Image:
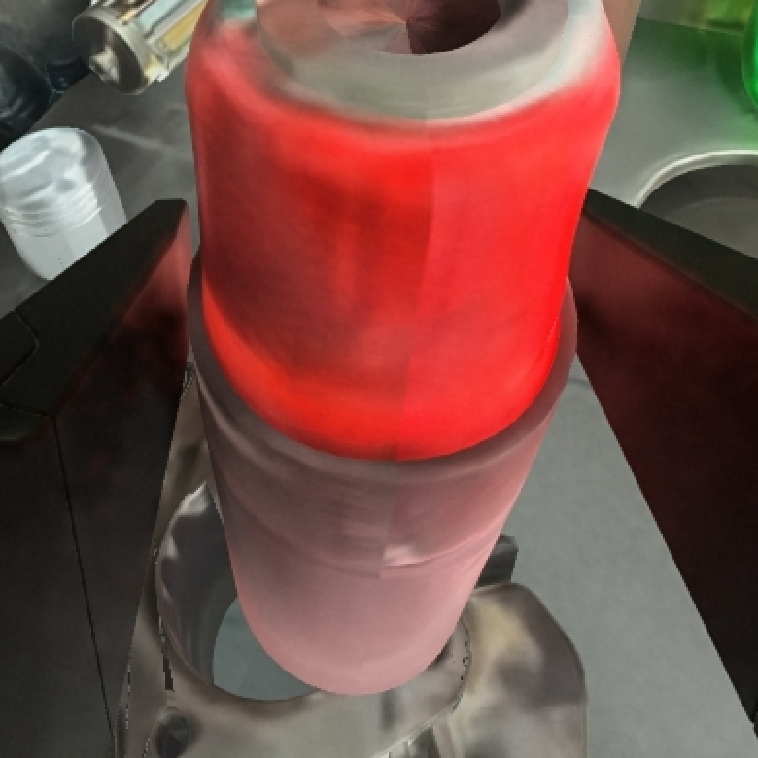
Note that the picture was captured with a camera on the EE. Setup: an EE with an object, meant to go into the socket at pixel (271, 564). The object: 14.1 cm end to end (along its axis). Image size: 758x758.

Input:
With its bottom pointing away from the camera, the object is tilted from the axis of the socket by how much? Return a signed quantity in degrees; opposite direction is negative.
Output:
2
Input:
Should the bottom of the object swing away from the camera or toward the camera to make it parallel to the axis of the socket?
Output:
toward
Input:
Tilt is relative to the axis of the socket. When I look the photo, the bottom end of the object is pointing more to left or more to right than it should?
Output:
left
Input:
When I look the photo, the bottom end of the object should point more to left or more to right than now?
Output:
right
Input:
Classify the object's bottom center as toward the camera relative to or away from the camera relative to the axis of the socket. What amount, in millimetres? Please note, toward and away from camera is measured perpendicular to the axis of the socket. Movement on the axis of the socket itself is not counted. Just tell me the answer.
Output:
toward, 4.3 mm
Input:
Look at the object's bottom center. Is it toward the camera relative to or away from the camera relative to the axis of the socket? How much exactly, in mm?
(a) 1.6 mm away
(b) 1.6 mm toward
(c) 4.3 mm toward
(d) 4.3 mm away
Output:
c
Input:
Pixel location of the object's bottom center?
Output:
(347,560)
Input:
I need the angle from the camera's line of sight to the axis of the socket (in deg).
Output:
20°
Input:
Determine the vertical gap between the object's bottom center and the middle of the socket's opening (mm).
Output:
4.2 mm
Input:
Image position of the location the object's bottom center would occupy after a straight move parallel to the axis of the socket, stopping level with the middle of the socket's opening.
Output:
(348,568)
